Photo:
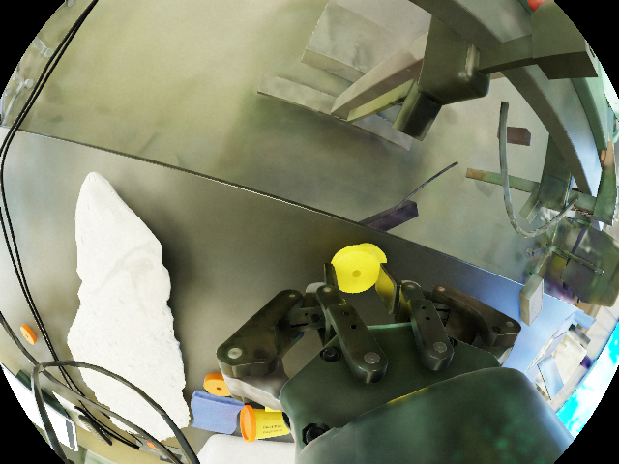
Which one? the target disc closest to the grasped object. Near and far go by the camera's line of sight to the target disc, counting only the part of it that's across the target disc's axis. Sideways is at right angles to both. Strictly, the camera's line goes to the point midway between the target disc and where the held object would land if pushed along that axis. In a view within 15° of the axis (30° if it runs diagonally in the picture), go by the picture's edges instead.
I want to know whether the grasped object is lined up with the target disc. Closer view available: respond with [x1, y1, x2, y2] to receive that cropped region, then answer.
[290, 200, 410, 320]
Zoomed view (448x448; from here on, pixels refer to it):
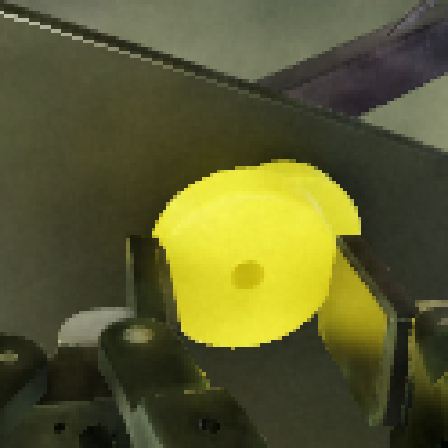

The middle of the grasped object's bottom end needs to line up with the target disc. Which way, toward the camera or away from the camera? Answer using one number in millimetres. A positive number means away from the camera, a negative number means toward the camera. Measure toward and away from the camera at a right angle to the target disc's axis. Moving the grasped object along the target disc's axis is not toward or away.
+15.1

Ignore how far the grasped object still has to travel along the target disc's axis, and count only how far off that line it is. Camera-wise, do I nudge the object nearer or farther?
farther

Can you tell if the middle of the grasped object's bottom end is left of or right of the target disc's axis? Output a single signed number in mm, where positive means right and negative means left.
-7.0

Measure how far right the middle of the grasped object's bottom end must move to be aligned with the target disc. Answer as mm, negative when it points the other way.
+7.0

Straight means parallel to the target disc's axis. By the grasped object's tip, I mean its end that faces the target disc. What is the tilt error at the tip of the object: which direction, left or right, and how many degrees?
Right, 11°

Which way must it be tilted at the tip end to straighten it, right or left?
left
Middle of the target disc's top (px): x=289, y=255
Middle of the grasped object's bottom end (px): x=238, y=246
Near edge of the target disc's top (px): x=245, y=200
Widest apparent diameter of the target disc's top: 166 px
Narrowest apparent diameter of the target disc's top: 132 px
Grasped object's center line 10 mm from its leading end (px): x=247, y=273
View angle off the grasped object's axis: 34°
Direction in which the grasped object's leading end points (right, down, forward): [-0.01, -0.41, 0.91]
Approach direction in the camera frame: [-0.17, -0.31, 0.93]
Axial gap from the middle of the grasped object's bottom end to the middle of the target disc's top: 6.9 mm
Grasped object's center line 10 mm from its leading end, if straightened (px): x=256, y=268
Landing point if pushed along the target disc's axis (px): x=227, y=231
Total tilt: 11°
